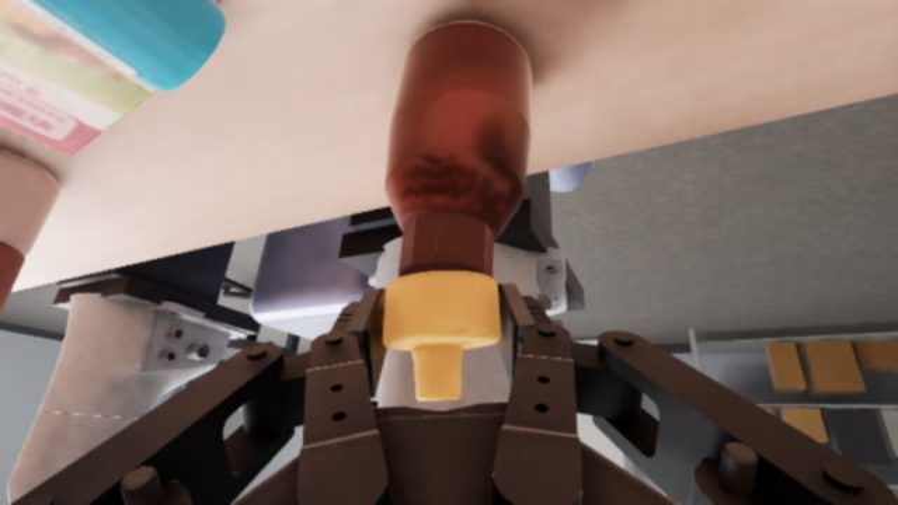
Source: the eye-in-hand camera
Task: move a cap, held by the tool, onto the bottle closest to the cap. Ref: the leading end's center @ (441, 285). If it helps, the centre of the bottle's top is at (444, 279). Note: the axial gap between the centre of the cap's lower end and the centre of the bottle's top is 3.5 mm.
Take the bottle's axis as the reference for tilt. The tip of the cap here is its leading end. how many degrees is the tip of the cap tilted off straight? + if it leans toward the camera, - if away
+5°
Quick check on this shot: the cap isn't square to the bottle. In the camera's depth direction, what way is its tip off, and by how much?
Toward the camera, 5°
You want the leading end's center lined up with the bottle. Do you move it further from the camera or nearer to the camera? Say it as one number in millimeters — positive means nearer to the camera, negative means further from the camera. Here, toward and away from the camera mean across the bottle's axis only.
-3
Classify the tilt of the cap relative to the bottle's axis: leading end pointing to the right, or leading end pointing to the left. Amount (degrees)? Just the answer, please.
6° left
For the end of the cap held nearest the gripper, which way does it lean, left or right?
right
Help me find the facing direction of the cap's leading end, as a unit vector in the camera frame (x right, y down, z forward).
[-0.04, -0.95, 0.32]
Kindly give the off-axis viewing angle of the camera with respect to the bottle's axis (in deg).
70
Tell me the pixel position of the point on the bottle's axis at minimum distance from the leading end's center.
(444, 288)
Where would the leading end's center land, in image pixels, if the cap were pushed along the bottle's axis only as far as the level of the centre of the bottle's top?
(442, 275)
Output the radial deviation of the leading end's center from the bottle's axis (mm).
4
